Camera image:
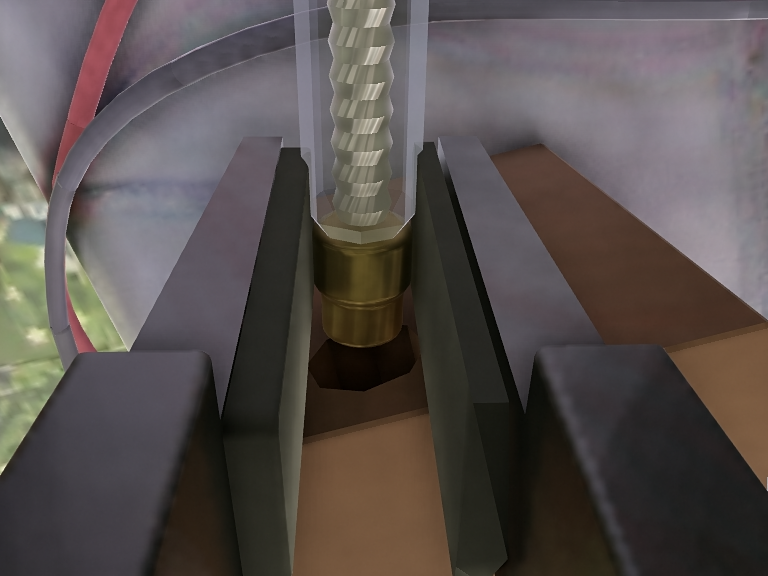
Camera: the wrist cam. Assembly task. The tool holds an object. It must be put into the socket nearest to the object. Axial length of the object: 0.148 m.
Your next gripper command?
Tilt the object's rear end 12 degrees left and 5 degrees away from the camera, pivoting on its leading end. Shift the object 3.4 mm towards the camera. Then push it straight in.
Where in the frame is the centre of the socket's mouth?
(365, 355)
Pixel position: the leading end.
(362, 330)
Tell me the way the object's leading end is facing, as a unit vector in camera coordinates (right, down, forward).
[-0.01, 0.86, 0.50]
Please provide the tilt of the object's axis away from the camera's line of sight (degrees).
56 degrees
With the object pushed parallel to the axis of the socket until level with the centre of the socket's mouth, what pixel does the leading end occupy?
(364, 339)
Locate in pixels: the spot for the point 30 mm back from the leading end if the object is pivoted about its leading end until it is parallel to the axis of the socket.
(294, 67)
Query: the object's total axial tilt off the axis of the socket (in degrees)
13 degrees
